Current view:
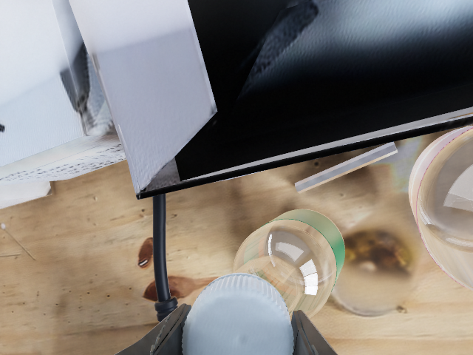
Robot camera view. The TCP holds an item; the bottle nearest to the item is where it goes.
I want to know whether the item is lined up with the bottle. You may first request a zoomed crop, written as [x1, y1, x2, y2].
[180, 195, 340, 355]
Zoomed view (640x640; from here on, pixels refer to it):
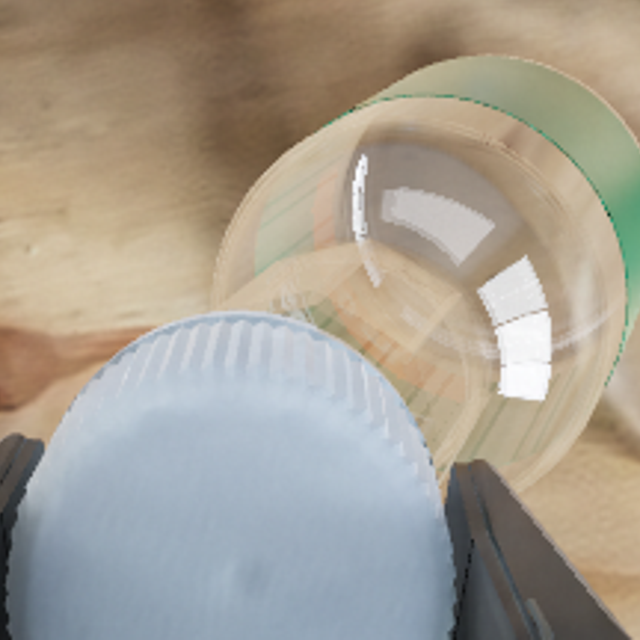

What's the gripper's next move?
Swing the item's tail end 16 degrees left and 7 degrees down in the image, pivoting on its leading end. Then guide it straight on.

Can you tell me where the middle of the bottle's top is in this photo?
(298, 434)

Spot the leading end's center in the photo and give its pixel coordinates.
(239, 507)

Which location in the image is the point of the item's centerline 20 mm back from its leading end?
(229, 584)

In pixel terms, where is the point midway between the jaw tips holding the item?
(242, 430)

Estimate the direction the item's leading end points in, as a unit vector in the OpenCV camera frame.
[0.04, 0.05, 1.00]

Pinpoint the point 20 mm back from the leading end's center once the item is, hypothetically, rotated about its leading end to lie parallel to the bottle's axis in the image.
(150, 612)

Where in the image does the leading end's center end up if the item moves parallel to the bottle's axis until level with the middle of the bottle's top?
(297, 439)

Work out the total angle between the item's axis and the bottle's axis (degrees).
18 degrees
